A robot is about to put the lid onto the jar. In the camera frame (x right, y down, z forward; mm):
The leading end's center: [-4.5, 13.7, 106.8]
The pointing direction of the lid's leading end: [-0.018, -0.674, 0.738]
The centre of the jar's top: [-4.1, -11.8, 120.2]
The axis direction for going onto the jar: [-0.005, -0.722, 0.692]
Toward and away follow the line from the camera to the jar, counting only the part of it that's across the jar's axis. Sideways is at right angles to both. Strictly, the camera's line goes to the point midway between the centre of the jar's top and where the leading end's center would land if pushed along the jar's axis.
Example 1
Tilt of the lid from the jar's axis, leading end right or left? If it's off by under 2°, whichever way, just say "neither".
neither
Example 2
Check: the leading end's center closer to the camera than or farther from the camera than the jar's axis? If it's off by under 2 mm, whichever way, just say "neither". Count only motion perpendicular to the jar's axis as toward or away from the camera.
farther
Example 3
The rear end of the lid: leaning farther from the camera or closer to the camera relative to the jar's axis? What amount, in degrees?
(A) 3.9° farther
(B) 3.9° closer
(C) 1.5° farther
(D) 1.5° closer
B
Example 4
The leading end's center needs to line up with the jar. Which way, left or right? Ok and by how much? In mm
0.2 mm right
